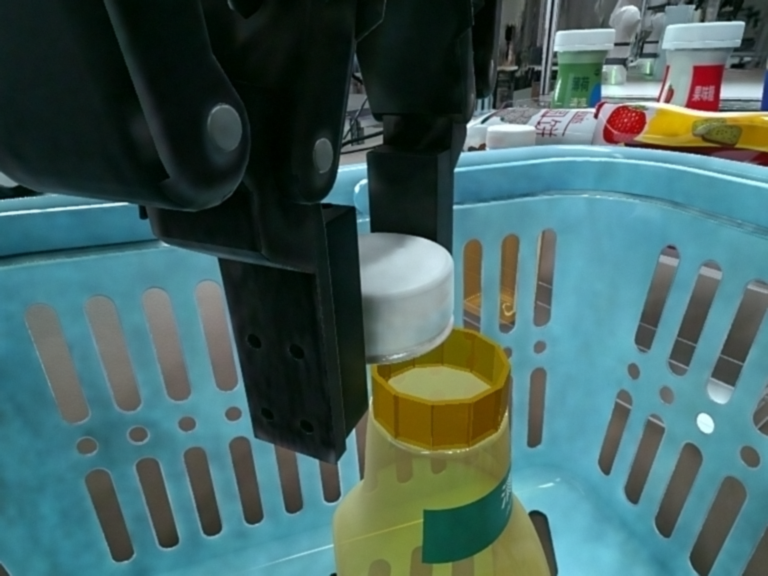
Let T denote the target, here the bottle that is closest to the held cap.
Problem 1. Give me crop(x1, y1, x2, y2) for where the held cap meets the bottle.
crop(110, 140, 540, 570)
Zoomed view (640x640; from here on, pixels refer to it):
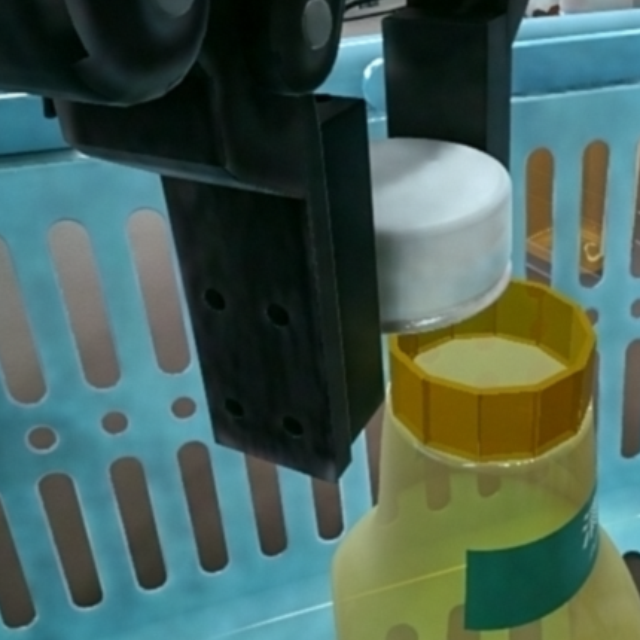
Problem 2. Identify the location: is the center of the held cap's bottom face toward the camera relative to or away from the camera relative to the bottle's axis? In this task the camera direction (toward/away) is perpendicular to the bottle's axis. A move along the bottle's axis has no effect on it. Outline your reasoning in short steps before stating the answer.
Leading end at [394, 269], bottle at [489, 327]
Gap along the axis ≈ 5.0 mm
Pushed straight on, it lands at [396, 294]
Its miss has a component of 33.1 px away from the camera
Scale that way ≈ 3.32 px/mm
Offset = 33.1 / 3.32 = 10.0 mm
=> Away
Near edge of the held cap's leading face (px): [388, 336]
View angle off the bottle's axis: 56°
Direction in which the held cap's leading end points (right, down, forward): [0.04, 0.90, 0.44]
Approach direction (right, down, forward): [0.03, 0.90, 0.44]
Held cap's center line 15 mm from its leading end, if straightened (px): [391, 187]
